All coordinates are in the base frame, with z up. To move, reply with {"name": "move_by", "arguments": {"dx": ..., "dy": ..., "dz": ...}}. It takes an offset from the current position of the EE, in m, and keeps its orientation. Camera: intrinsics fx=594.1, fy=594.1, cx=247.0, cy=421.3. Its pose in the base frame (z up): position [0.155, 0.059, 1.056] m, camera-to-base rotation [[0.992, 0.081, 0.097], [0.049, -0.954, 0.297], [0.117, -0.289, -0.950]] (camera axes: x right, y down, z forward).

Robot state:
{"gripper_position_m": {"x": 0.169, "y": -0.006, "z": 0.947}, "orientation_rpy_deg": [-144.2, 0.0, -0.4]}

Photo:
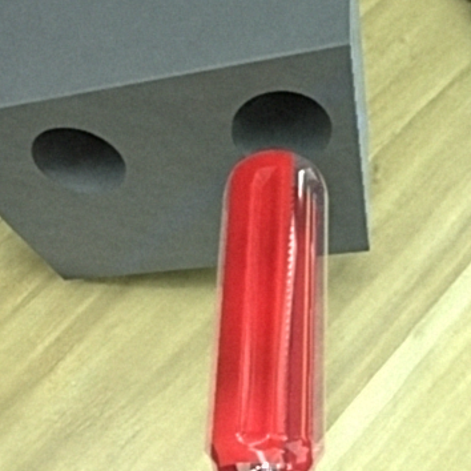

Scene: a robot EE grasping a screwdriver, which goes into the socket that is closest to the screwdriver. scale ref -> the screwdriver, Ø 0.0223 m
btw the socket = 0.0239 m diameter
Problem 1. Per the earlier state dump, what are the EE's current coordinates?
{"x": 0.169, "y": -0.006, "z": 0.947}
